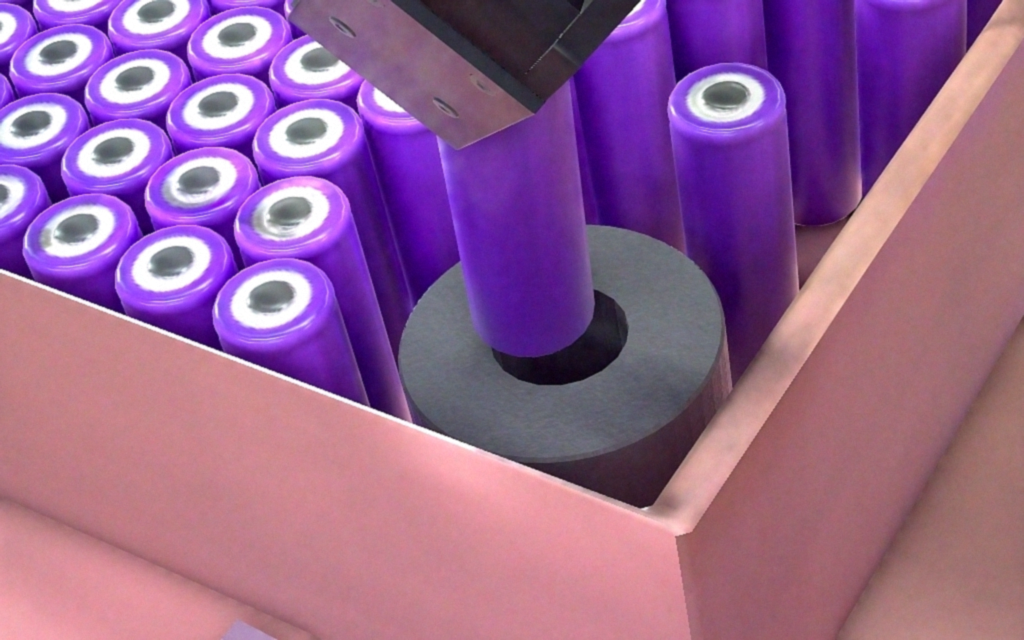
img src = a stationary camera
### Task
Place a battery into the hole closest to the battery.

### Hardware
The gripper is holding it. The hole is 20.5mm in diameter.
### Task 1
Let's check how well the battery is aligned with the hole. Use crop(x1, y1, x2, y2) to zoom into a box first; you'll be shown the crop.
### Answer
crop(300, 60, 760, 520)
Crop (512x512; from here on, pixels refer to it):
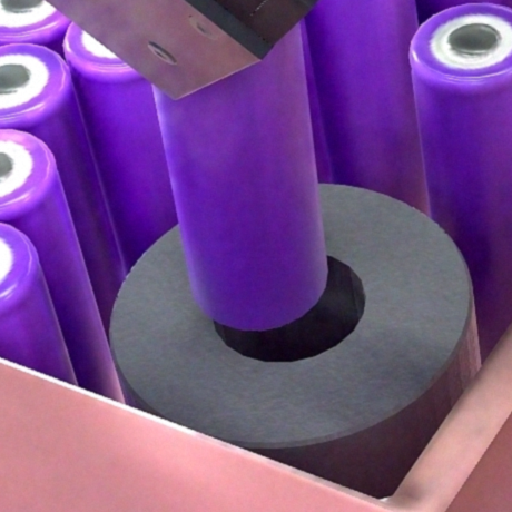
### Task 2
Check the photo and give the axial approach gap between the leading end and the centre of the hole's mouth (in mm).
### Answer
6.3
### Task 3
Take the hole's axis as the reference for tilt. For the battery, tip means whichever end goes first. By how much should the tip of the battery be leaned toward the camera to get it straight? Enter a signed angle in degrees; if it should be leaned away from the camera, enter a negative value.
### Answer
6°
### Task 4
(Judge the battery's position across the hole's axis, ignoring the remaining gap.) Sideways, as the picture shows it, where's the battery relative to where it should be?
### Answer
Too far left
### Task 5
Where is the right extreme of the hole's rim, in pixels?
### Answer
(365, 289)
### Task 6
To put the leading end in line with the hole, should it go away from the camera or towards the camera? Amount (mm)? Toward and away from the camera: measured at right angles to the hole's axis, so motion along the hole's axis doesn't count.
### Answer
0.9 mm away
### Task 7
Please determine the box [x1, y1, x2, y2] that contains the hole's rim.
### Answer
[211, 251, 366, 362]
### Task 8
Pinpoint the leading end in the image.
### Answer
(259, 281)
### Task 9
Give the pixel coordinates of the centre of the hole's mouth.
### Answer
(288, 305)
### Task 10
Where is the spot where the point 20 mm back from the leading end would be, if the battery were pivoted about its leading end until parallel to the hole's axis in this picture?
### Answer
(235, 168)
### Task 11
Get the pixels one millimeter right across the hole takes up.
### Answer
7.5
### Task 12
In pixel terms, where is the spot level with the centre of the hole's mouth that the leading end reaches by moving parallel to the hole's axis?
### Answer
(266, 314)
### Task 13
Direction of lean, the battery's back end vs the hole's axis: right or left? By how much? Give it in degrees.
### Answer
2 degrees right
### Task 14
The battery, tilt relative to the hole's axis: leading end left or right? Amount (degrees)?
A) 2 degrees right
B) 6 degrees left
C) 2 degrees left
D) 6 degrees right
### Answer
C
